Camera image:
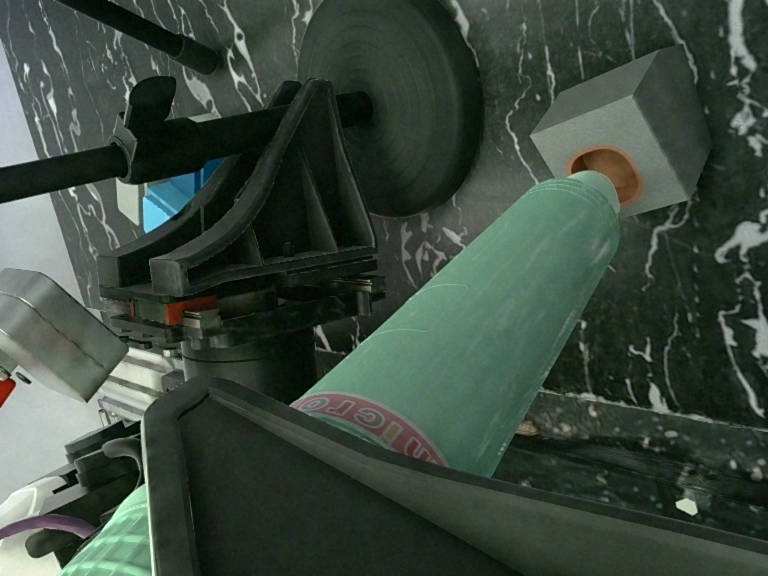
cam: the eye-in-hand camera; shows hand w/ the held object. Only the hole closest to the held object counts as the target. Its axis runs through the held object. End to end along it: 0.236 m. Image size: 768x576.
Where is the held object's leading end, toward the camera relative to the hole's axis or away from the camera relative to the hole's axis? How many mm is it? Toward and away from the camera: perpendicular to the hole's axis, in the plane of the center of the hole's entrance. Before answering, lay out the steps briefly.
Leading end at (592, 195), hole at (604, 178)
Gap along the axis ≈ 13.6 mm
Pushed straight in, it lands at (604, 173)
Its miss has a component of 4.3 px toward the camera
Scale that way ≈ 2.38 px/mm
Offset = 4.3 / 2.38 = 1.8 mm
Final answer: Toward, 1.8 mm

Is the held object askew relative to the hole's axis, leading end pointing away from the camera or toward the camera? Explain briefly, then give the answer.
If it were straight, the held object would be seen about 38° from end-on
It's seen about 20° from end-on
Its back end leans 38 - 20 = 18° toward the camera, so its leading end points away from the camera
Final answer: Away

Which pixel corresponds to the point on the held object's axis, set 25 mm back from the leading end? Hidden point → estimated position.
(574, 218)

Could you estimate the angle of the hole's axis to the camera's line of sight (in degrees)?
37 degrees

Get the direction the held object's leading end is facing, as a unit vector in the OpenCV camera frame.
[0.44, -0.38, 0.81]

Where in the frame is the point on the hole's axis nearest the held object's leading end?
(592, 199)
